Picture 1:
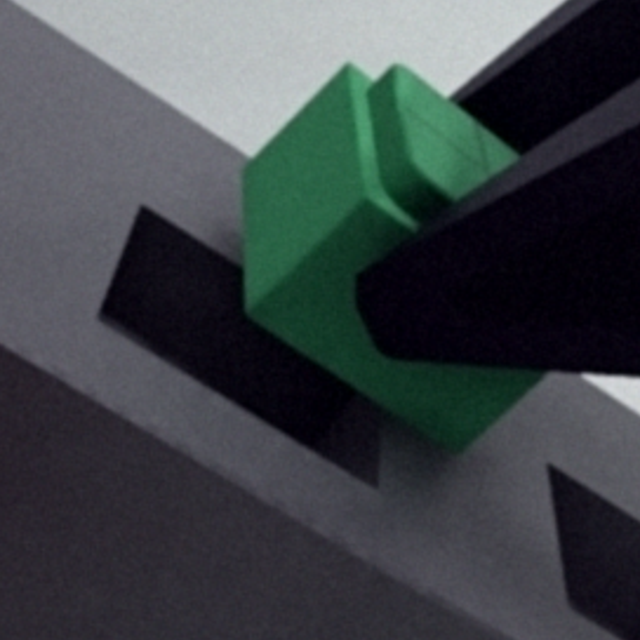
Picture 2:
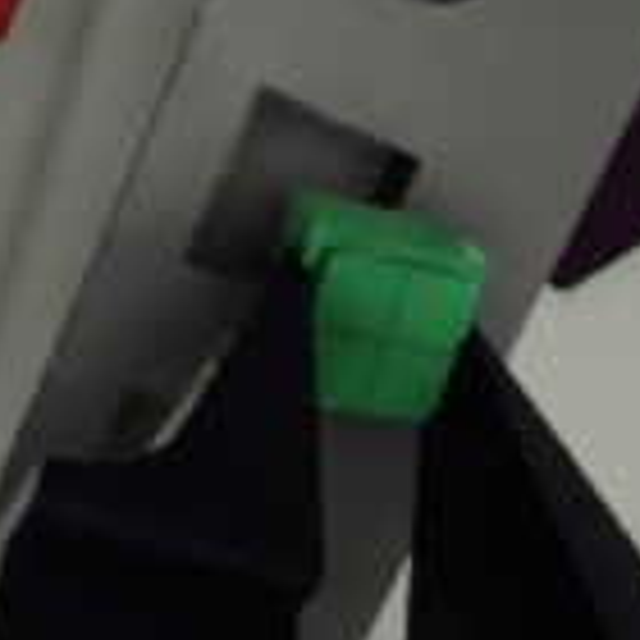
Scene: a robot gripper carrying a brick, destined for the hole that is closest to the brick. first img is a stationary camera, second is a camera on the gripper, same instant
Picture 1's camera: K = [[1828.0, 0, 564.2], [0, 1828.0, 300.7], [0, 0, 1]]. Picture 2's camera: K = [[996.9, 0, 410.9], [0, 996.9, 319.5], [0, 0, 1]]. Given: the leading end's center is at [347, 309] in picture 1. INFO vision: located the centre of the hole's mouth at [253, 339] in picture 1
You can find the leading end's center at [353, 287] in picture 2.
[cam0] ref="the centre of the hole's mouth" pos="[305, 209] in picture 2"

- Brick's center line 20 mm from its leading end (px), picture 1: [464, 196]
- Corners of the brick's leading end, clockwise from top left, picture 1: [240, 167], [432, 304], [460, 458], [245, 315]
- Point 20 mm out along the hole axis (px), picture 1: [358, 199]
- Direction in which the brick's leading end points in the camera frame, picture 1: [-0.70, 0.64, 0.30]
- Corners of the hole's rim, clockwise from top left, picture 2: [260, 82], [421, 160], [345, 322], [180, 260]
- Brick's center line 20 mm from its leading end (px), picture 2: [377, 331]
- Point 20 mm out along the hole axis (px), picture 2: [340, 237]
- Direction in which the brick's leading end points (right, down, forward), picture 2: [-0.25, -0.40, 0.88]
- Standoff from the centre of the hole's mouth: 4 mm
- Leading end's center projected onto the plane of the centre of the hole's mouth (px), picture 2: [347, 280]
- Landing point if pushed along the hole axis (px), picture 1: [328, 334]
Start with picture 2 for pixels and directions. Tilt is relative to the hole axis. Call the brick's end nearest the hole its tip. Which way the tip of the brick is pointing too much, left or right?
It points too much to the right.
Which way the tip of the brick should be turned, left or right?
It should be turned to the left.
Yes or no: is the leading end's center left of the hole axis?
No
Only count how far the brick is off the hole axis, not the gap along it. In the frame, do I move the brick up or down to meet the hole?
up
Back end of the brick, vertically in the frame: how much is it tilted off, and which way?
4.0°, down
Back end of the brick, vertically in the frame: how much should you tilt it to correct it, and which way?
4.0°, up
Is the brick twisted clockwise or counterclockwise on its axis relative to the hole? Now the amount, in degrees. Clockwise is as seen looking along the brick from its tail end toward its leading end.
Counterclockwise, 11.0 deg
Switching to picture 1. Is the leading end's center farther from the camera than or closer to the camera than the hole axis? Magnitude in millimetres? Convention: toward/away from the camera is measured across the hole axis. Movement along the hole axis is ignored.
Farther, 15 mm
